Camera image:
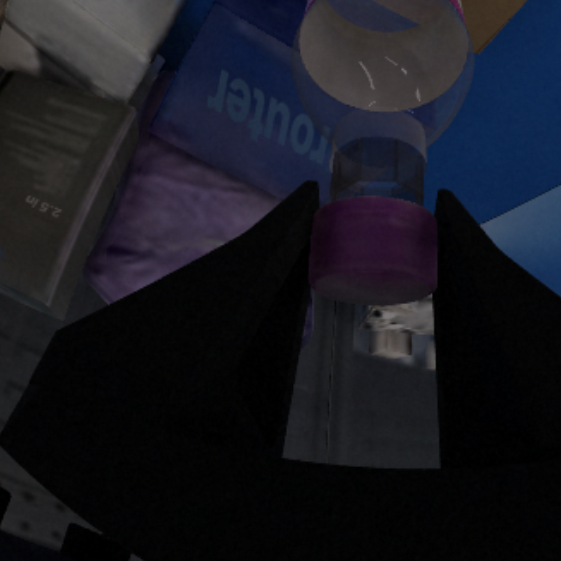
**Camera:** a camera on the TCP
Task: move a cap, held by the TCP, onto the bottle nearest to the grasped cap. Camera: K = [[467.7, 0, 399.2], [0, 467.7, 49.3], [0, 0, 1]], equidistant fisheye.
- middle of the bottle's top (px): (376,205)
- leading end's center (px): (374,224)
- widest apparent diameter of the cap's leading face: 125 px
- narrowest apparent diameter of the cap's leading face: 52 px
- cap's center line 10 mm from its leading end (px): (373,262)
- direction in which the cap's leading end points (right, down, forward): [0.01, -0.68, 0.73]
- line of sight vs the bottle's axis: 57°
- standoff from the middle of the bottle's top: 0.60 cm
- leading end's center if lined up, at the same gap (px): (376,225)
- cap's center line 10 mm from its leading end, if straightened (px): (373,260)
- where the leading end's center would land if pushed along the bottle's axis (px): (375,204)
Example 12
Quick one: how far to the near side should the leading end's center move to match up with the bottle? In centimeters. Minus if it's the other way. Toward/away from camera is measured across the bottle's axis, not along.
-0.03
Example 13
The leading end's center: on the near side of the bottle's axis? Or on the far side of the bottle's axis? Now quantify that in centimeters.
near side, 0.03 cm
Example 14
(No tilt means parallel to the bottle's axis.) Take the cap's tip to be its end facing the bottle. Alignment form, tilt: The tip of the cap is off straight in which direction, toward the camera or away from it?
The tip is off straight by 6° toward the camera.
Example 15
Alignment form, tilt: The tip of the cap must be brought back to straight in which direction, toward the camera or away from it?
The tip must be brought back 6° away from the camera.
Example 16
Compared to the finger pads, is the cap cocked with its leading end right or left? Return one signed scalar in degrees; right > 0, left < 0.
-2
